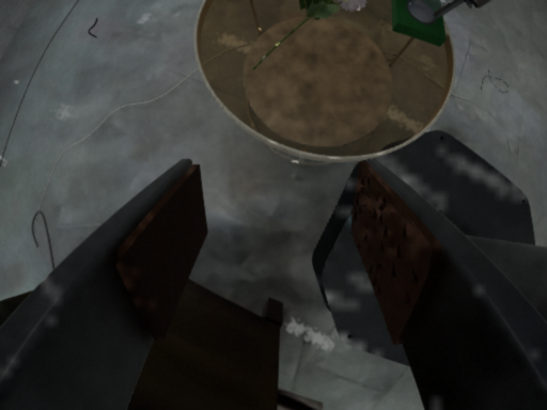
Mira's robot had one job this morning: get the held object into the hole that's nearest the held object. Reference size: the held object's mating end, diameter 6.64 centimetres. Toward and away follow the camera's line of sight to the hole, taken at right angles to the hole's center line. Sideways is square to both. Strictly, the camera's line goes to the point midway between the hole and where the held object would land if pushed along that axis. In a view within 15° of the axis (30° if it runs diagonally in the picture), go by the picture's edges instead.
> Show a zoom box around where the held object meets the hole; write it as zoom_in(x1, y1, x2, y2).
zoom_in(370, 0, 480, 110)
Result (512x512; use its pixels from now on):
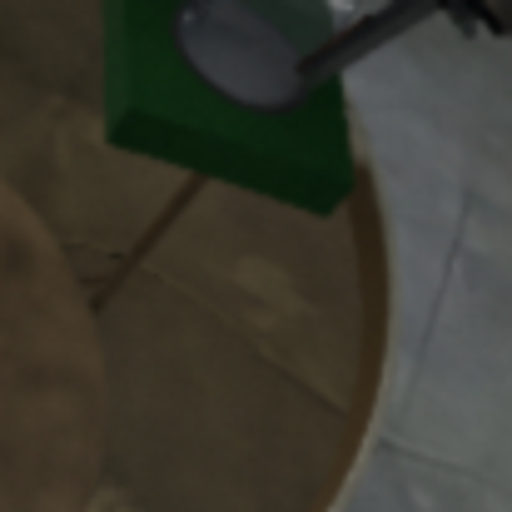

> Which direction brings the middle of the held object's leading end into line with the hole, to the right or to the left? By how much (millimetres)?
Hard to tell from this view: probably between 3.0 mm left and 8.0 mm right. A closer look or another angle would help.

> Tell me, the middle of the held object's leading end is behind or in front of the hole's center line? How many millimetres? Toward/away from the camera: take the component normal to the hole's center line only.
Can't tell exactly from this view: probably between 17.0 mm in front and 1.0 mm behind. A closer look or another angle would help.

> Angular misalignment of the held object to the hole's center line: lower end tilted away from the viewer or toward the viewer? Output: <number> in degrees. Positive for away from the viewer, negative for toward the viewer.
-1
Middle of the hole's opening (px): (242, 53)
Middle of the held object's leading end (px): (238, 54)
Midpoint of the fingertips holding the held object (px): (255, 21)
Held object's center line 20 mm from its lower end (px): (254, 30)

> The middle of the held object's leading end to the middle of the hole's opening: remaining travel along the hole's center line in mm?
Can't tell exactly at this size: probably 0 to 59 mm. A closer look would settle it.
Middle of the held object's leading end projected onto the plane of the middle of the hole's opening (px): (237, 55)
